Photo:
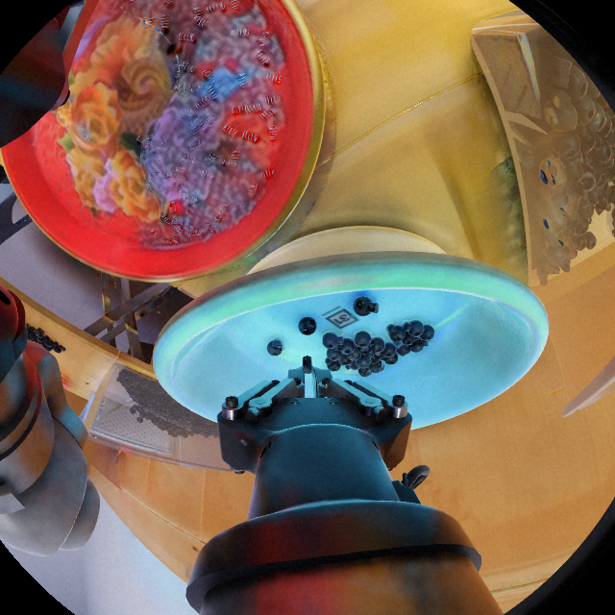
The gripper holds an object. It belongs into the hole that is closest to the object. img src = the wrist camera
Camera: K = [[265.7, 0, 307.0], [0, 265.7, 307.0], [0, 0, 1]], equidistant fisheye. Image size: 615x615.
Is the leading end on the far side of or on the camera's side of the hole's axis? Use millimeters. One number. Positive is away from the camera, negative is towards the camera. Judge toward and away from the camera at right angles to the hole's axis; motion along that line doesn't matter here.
-2
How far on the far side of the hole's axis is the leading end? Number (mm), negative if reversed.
-2
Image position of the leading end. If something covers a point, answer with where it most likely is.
(307, 355)
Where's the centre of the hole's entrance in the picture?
(307, 332)
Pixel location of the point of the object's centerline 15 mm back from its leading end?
(307, 371)
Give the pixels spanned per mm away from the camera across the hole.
0.6
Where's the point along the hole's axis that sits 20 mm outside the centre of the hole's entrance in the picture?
(307, 350)
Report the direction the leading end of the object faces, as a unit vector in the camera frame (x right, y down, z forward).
[-0.02, -0.80, 0.60]
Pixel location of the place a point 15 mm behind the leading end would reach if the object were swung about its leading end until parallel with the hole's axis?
(307, 371)
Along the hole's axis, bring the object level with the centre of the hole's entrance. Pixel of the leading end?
(307, 331)
